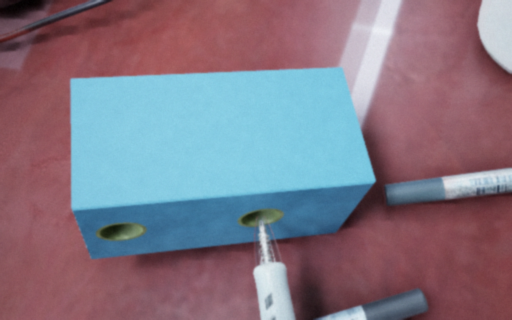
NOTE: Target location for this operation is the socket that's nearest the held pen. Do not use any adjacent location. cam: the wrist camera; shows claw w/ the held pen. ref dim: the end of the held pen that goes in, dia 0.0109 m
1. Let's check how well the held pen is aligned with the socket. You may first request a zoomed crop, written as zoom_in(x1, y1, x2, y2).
zoom_in(150, 130, 340, 320)
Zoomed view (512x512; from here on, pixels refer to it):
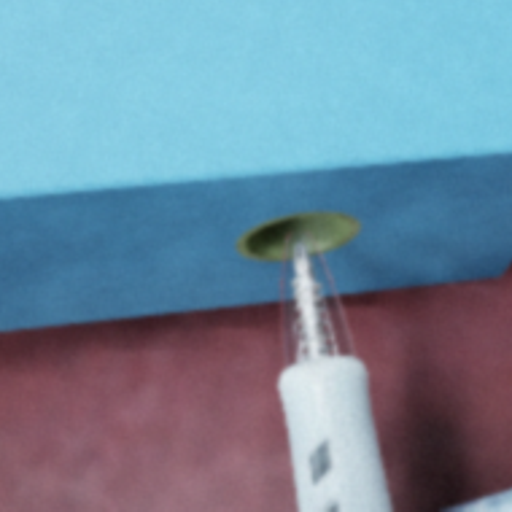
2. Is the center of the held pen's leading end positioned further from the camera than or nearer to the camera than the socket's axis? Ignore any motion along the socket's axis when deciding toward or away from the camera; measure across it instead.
nearer
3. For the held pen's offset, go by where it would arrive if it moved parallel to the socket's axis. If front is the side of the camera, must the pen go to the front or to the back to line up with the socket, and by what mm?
To the back, 4.6 mm.
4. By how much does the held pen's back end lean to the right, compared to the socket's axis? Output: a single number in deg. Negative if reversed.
0
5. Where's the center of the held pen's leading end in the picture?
(298, 233)
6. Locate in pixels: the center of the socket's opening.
(298, 237)
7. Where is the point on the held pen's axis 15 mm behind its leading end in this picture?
(318, 349)
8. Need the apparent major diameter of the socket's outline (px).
108
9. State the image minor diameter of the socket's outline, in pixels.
38
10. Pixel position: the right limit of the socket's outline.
(351, 227)
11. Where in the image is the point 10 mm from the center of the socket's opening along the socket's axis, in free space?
(311, 310)
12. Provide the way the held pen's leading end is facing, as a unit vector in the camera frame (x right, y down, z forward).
[-0.16, -0.89, 0.42]
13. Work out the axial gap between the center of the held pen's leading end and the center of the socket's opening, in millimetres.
1.2
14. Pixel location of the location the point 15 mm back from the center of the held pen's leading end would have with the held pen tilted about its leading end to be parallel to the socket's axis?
(318, 348)
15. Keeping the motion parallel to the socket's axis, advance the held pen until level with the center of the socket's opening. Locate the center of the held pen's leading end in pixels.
(296, 224)
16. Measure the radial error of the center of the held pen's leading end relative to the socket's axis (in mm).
4.6
